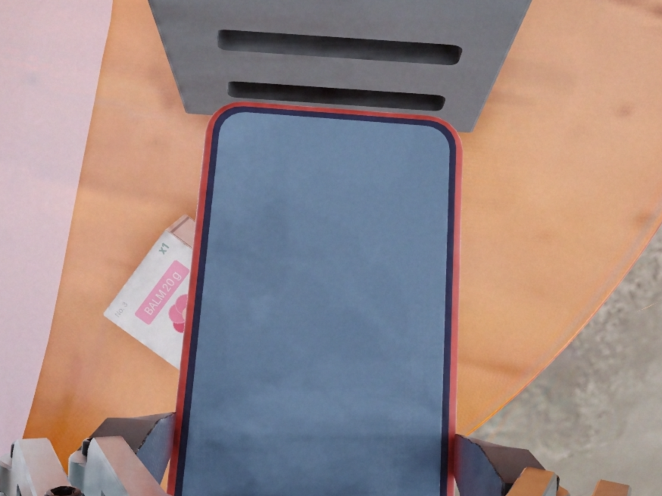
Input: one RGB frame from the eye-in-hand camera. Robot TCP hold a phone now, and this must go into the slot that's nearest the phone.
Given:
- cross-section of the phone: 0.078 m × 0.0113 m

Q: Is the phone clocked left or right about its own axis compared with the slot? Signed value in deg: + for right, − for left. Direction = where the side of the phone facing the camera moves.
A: 1
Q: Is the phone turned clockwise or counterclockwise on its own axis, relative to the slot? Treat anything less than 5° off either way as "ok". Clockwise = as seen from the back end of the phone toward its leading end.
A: ok
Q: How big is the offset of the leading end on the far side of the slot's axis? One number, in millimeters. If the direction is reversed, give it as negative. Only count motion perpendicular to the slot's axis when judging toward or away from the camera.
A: -6.3
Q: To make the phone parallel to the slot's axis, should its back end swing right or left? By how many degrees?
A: 0°
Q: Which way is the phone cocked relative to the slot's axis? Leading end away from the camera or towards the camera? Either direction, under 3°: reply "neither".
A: neither
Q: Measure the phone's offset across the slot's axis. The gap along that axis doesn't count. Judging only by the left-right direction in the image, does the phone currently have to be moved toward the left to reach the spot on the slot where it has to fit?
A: Yes
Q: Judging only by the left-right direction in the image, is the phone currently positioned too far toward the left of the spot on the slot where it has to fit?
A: No
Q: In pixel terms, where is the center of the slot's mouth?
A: (338, 47)
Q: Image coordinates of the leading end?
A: (336, 113)
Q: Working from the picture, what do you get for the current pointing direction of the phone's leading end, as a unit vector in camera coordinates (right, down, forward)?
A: [0.07, -0.97, 0.24]
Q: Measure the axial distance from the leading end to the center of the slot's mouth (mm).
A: 26.1 mm
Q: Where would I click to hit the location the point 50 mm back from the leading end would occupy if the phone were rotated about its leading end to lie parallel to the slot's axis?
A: (325, 269)
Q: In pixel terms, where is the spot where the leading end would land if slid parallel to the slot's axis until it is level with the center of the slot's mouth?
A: (341, 37)
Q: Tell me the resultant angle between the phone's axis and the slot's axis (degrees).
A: 1°
